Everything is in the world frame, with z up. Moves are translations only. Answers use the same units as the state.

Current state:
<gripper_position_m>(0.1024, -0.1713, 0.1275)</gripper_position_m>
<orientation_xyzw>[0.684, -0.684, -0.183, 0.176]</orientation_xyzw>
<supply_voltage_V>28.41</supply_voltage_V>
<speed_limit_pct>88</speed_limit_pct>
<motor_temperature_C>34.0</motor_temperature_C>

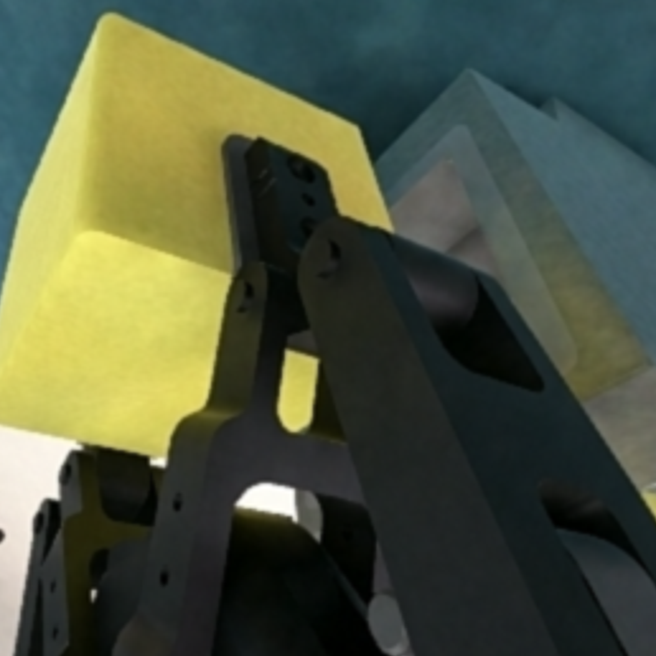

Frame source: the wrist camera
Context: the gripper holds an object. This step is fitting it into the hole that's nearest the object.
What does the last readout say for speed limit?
88%
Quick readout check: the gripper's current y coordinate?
-0.1713 m
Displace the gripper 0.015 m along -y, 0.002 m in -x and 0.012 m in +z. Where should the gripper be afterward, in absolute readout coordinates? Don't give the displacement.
(0.1004, -0.1863, 0.1395)
